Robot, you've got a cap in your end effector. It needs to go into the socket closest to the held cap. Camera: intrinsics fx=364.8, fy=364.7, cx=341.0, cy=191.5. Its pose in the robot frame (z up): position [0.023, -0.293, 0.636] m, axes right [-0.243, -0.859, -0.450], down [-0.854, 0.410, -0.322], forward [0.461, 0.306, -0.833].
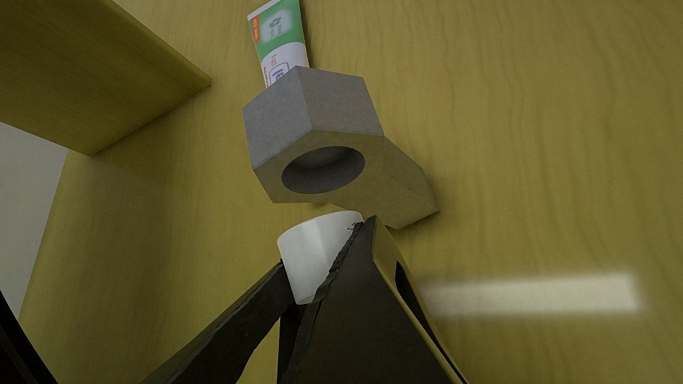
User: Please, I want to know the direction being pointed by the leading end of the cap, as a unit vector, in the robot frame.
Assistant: [0.99, 0.01, 0.16]
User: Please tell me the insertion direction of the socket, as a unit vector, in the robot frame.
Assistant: [1.00, 0.00, 0.00]
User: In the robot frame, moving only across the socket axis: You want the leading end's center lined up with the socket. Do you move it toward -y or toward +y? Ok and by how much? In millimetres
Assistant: -y, 5 mm
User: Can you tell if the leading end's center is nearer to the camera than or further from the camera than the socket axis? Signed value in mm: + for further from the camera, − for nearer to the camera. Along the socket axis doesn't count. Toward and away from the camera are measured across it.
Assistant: 0
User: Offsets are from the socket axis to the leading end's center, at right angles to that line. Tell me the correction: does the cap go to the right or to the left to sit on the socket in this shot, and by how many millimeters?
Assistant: To the right, 5 millimeters
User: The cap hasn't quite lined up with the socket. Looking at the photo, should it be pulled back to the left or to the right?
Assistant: It should be pulled back to the right.
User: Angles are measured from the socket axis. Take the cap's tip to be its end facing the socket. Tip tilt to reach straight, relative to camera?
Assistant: 8° away from the camera.
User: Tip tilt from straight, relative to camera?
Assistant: 8° toward the camera.
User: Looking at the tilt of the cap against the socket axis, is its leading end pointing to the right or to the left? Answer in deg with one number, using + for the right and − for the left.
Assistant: -4
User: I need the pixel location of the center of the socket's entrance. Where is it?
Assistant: (324,172)
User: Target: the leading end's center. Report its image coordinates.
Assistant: (319,228)
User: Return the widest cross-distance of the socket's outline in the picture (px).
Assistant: 86 px
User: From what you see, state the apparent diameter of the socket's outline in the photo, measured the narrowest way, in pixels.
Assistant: 44 px
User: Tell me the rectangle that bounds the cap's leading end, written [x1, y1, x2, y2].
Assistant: [276, 210, 360, 245]
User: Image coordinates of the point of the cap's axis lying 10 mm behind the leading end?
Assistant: (330,261)
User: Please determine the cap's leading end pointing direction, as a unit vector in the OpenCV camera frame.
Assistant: [-0.32, -0.89, 0.33]
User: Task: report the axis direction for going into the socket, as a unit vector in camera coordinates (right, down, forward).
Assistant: [-0.24, -0.85, 0.46]
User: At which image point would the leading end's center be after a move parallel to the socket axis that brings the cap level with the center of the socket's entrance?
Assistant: (307,175)
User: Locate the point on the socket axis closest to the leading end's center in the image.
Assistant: (337,224)
